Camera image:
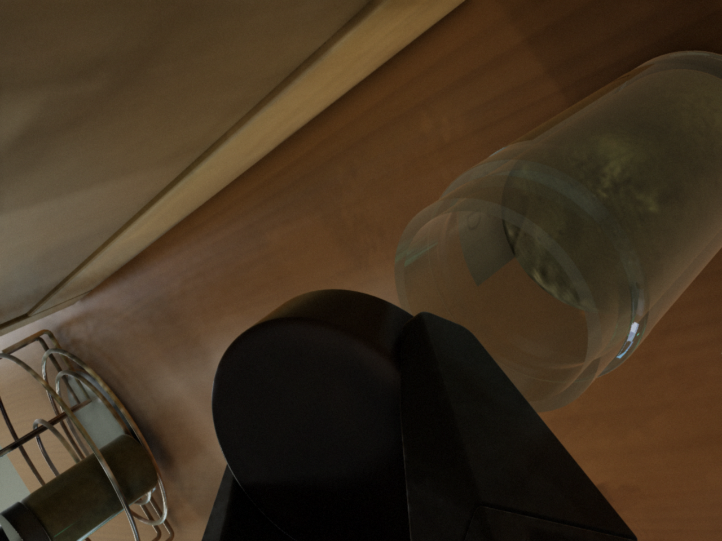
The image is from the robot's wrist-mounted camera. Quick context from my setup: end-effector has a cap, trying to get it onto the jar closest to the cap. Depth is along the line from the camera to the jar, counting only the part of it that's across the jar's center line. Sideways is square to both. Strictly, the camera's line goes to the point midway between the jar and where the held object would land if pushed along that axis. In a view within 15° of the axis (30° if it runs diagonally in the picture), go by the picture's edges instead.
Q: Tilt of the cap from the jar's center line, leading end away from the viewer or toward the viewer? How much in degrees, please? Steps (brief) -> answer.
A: If it were straight, the cap would be seen about 58° from end-on
It's seen about 43° from end-on
Its back end leans 58 - 43 = 15° toward the viewer, so its leading end points away from the viewer
So: 15° away
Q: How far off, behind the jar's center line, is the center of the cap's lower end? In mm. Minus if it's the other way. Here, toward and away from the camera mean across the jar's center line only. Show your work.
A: Leading end at [360, 411], jar at [487, 309]
Gap along the axis ≈ 16.8 mm
Pushed straight on, it lands at [421, 360]
Its miss has a component of 83.3 px away from the viewer
Scale that way ≈ 3.9 px/mm
Offset = 83.3 / 3.9 = 21.4 mm
So: 21.4
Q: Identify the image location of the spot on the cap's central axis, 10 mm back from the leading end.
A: [330, 443]
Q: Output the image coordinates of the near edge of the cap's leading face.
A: [441, 338]
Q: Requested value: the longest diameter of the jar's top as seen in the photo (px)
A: 244
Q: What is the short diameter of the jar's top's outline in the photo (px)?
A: 171
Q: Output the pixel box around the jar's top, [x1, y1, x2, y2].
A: [394, 197, 600, 413]
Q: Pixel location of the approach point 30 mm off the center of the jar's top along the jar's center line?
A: [364, 414]
